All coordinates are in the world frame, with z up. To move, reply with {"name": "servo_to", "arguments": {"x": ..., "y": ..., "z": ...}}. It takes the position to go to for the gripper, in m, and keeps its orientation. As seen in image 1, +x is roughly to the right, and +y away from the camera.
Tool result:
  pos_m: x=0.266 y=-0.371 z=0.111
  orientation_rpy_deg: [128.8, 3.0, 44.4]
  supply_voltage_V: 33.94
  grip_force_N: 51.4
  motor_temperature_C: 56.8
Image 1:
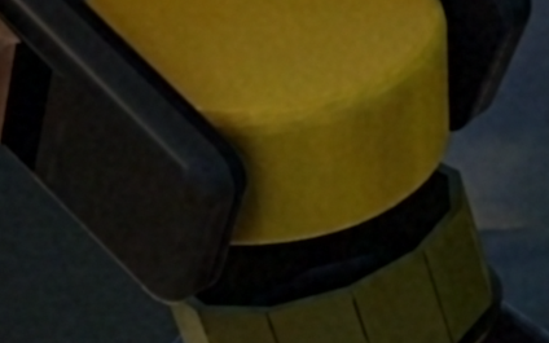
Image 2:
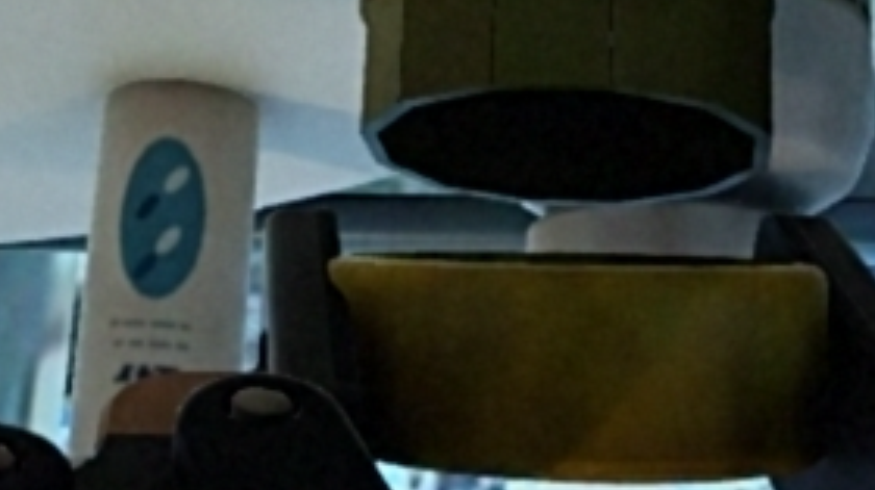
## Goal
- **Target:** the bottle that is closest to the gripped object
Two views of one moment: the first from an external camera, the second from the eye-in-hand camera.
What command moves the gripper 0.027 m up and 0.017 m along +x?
{"name": "servo_to", "arguments": {"x": 0.283, "y": -0.371, "z": 0.138}}
